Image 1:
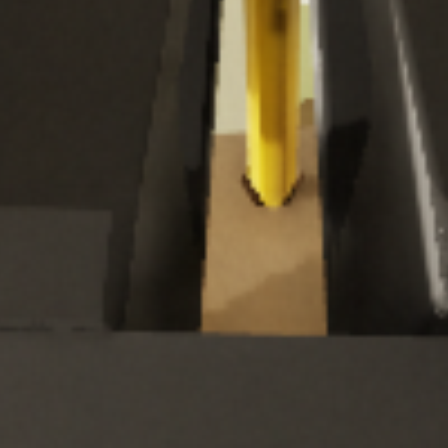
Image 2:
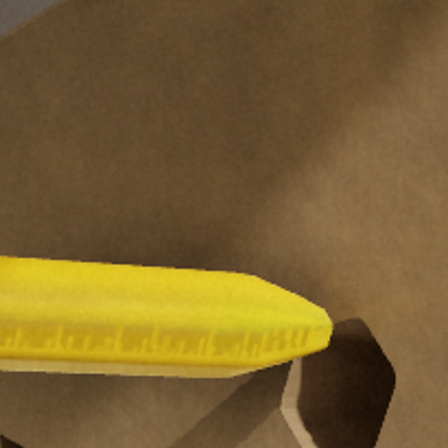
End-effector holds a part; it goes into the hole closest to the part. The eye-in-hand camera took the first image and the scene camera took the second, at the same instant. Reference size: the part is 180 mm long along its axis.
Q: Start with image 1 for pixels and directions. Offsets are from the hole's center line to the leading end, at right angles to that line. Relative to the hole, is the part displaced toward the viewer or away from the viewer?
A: Toward the viewer

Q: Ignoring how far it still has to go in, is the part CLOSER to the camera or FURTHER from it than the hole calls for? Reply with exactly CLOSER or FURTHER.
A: CLOSER

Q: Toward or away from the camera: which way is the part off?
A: Toward the camera

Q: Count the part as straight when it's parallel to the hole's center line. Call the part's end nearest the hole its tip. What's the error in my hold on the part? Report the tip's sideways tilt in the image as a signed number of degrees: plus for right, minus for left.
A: -6°
